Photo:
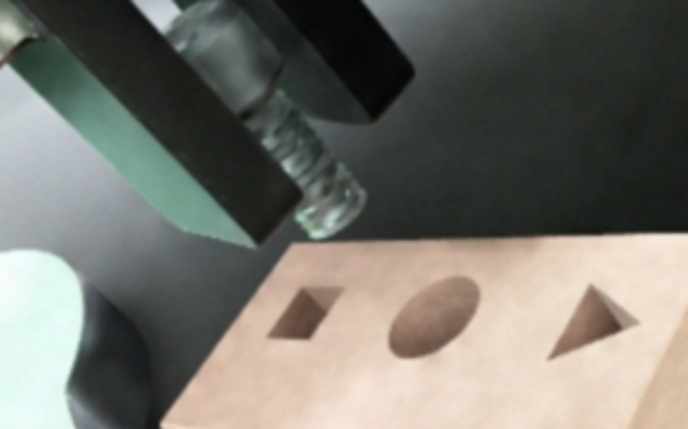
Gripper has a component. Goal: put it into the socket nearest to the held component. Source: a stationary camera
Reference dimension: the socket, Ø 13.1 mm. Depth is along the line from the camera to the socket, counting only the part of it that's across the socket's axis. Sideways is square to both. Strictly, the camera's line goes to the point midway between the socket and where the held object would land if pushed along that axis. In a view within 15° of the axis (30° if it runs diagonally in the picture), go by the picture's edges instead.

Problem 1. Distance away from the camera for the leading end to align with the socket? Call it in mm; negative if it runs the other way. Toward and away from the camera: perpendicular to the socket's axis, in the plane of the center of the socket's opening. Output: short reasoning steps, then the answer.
Leading end at (337, 213), socket at (433, 316)
Gap along the axis ≈ 20.0 mm
Pushed straight in, it lands at (436, 331)
Its miss has a component of 13.1 px toward the camera
Scale that way ≈ 4.54 px/mm
Offset = 13.1 / 4.54 = 2.9 mm
=> 2.9
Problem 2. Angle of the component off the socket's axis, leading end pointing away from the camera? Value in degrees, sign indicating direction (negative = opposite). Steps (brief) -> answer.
If it were straight, the component would be seen about 64° from end-on
It's seen about 66° from end-on
Its tail end leans 66 - 64 = 2° away from the camera, so its leading end points toward the camera
=> -2
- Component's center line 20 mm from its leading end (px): (215, 69)
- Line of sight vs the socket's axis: 58°
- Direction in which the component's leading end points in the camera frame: [0.49, 0.65, 0.59]
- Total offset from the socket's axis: 3.0 mm
